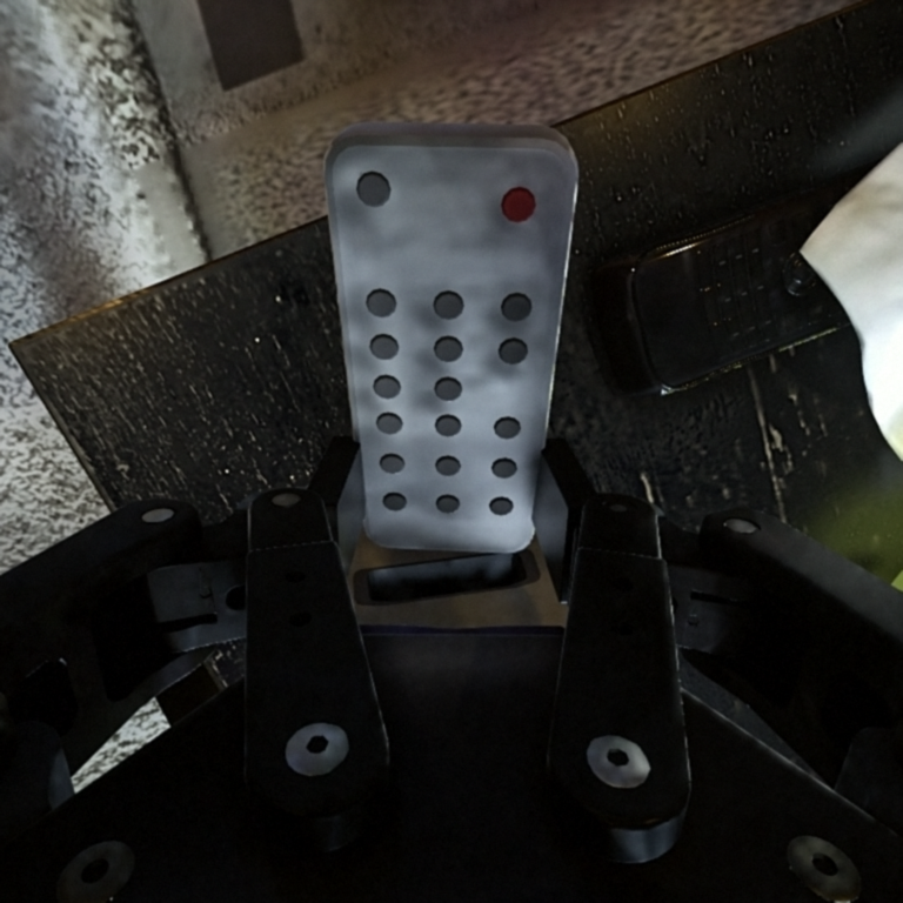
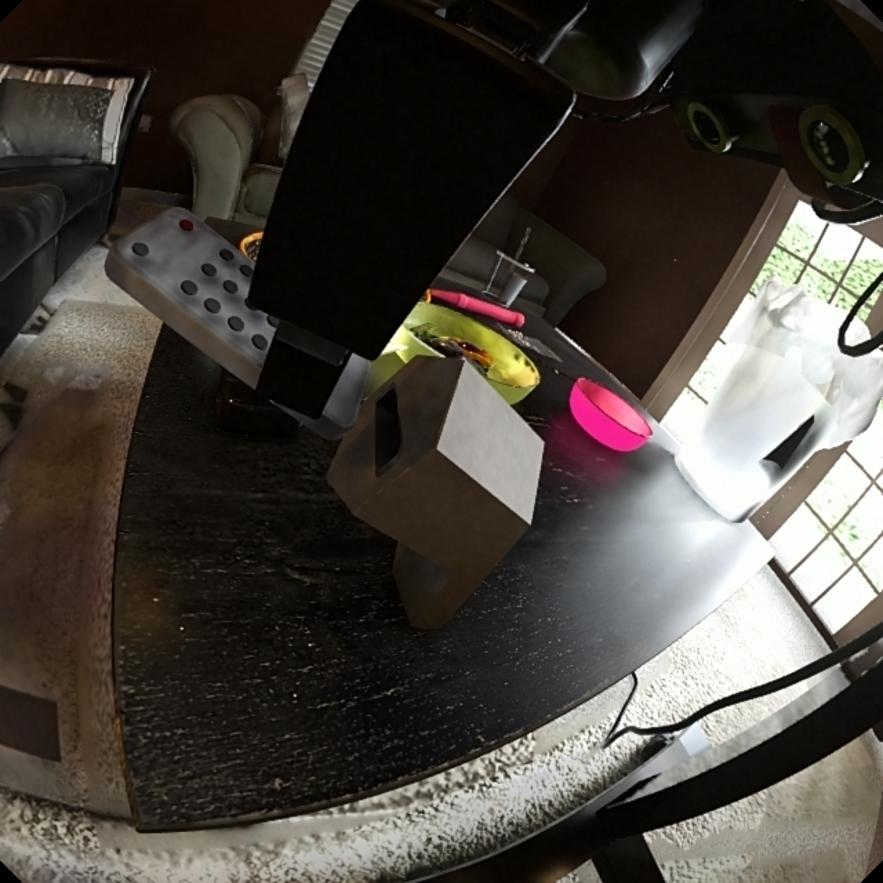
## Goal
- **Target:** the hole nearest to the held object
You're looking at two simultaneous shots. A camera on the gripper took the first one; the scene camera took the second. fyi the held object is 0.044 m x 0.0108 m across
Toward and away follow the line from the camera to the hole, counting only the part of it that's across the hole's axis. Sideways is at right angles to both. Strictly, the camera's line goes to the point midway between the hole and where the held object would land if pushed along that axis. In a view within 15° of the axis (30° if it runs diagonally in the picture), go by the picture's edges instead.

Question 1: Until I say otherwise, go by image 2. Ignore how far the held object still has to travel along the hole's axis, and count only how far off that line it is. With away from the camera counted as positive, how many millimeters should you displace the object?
-0.7 mm
